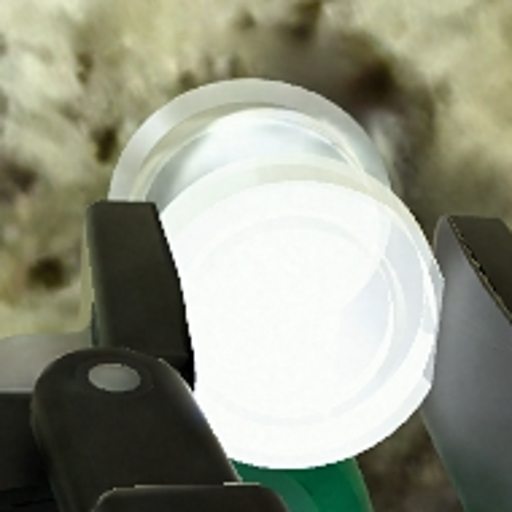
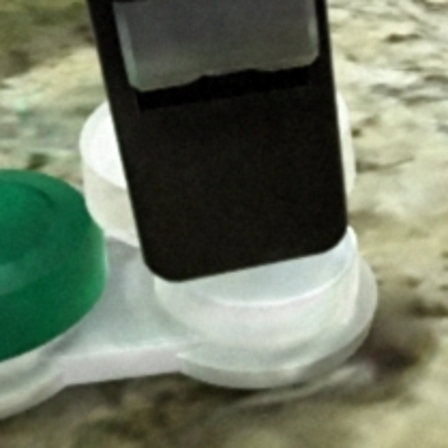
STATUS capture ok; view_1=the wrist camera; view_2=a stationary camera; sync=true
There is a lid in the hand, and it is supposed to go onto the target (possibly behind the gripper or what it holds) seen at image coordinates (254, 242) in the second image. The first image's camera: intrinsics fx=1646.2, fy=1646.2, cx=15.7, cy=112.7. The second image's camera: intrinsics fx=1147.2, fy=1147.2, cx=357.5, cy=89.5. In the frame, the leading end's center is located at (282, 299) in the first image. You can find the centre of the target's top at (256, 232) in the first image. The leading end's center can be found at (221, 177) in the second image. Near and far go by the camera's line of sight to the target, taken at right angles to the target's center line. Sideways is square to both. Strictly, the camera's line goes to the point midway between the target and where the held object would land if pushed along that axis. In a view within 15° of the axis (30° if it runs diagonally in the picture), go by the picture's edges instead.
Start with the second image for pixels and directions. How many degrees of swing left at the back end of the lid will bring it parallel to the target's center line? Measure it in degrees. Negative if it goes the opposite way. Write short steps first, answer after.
Leading end at (221, 177)
10 mm back along its center line: (213, 104)
If it were straight, that would be at (218, 102)
The difference has a component of 5.3 px left
At about 8.68 px/mm, that's 5.3 / 8.68 = 0.6 mm
Its back end leans asin(0.6 / 10) = 3° that way, so its leading end points right
Final answer: -3
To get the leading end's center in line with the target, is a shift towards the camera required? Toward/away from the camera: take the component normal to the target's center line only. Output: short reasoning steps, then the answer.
The second image: leading end at (221, 177), target at (254, 242)
The first image: leading end at (282, 299), target at (256, 232)
Let g be the gap along the axis, d the offset away from the second image's camera, and s the offset to the right in the second image
s ≈ -3.7 mm
In the second image it looks 7.9 mm out along the axis: 0.84 g + 0.55 d + 0.01 s = 7.9
In the first image it looks 0.1 mm across the axis (right is positive): -0.86 d + 0.5 s = 0.1
Solving: g = 10.9 mm, d = -2.3 mm
Final answer: No
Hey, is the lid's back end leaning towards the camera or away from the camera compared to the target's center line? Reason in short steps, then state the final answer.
Leading end at (221, 177)
10 mm back along its center line: (213, 104)
If it were straight, that would be at (218, 102)
The difference has a component of 1.5 px towards the camera
At about 3.79 px/mm, that's 1.5 / 3.79 = 0.4 mm
Its back end leans asin(0.4 / 10) = 2° that way, so its leading end points away from the camera
Final answer: Towards
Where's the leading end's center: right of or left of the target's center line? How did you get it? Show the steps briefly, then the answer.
Leading end at (221, 177), target at (254, 242)
Gap along the axis ≈ 11.0 mm
Pushed straight on, it lands at (224, 253)
Its miss has a component of 30.0 px left
Scale that way ≈ 8.04 px/mm
Offset = 30.0 / 8.04 = 3.7 mm
Final answer: Left
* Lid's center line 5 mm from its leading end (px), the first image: (289, 318)
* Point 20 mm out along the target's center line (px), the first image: (278, 290)
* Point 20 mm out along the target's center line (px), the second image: (250, 100)
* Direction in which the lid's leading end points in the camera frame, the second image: [0.04, 0.88, 0.47]
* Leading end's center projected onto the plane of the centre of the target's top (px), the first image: (270, 267)
